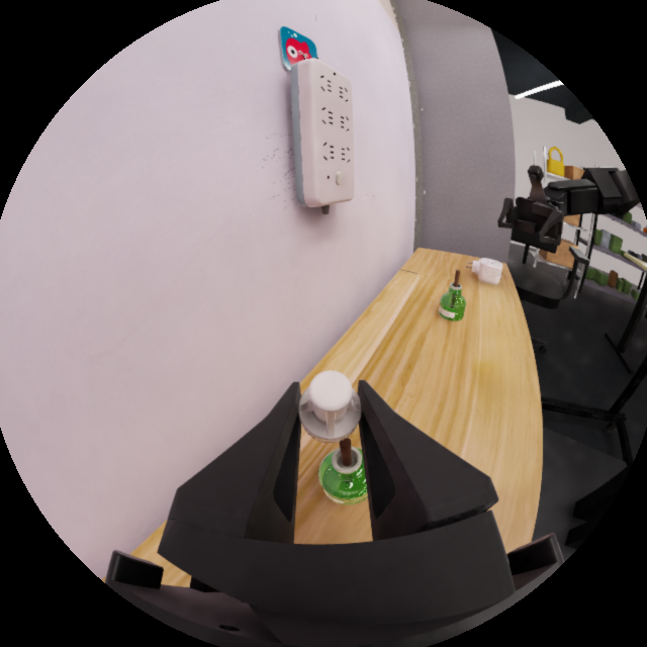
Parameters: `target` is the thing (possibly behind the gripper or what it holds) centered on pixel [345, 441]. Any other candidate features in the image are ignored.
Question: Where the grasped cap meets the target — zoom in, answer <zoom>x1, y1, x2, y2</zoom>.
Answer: <zoom>290, 340, 430, 480</zoom>
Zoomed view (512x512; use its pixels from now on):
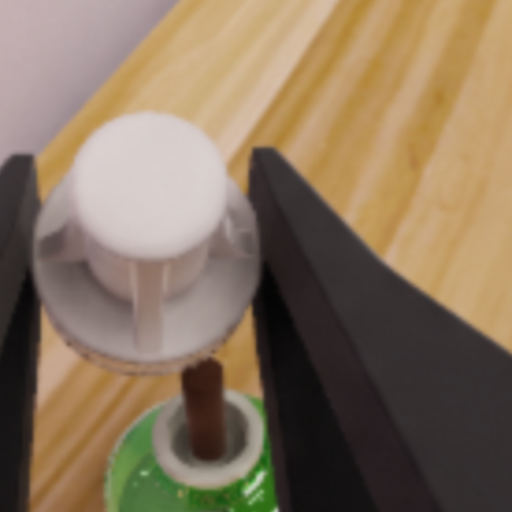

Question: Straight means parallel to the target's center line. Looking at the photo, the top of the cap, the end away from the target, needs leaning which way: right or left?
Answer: left

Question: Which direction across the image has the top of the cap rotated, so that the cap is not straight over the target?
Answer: Right

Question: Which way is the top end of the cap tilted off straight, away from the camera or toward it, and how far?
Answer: Toward the camera, 23 degrees

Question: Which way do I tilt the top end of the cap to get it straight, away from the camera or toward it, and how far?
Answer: Away from the camera, 23 degrees

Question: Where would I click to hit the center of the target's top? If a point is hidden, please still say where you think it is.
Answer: (201, 372)

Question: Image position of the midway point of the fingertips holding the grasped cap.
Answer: (143, 185)

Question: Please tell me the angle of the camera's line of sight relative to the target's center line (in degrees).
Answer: 27°

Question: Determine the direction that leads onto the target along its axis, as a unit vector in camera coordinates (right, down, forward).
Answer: [0.11, 0.83, 0.55]

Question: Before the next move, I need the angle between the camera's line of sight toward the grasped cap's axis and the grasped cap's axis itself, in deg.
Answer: 12°

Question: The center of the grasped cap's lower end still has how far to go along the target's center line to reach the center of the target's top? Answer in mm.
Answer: 31.2 mm

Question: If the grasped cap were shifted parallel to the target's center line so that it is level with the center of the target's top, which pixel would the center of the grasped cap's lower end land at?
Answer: (163, 373)
